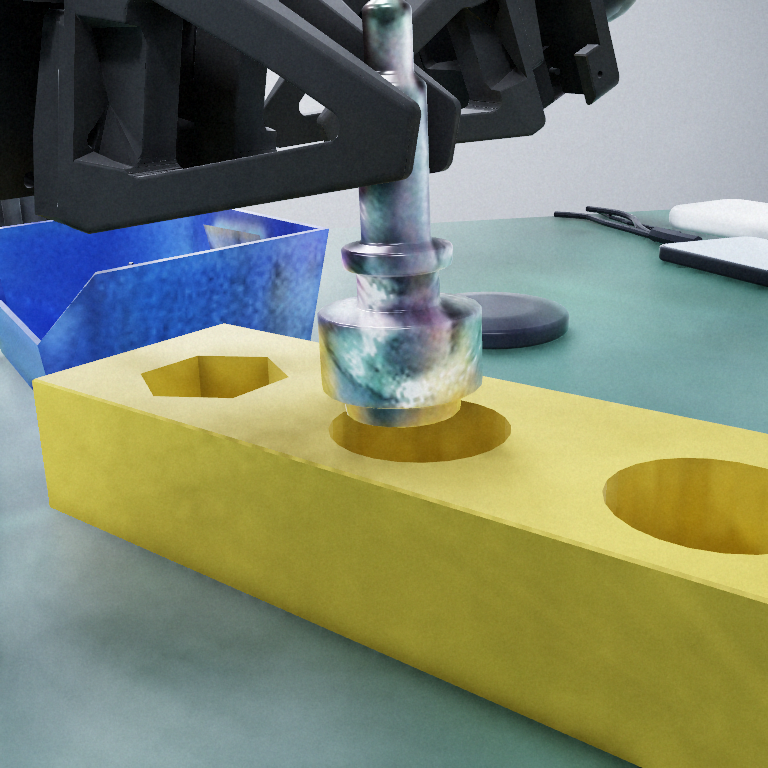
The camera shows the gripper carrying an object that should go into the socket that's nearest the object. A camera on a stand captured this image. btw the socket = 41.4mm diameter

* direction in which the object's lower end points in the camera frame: [0.05, 0.95, 0.29]
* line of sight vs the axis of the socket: 69°
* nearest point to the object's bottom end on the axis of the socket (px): [419, 406]

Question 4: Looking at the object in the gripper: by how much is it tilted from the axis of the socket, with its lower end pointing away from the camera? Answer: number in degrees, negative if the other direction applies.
-1
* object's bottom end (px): [403, 408]
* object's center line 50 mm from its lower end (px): [393, 183]

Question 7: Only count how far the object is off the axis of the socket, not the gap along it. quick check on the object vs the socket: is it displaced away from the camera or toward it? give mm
toward the camera, 2 mm

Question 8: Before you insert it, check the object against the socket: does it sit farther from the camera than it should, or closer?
Closer

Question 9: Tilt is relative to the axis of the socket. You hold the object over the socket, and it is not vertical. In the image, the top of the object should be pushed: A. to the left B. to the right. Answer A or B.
B
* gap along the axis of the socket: 5 mm
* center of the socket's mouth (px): [419, 426]
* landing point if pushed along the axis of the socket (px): [403, 429]
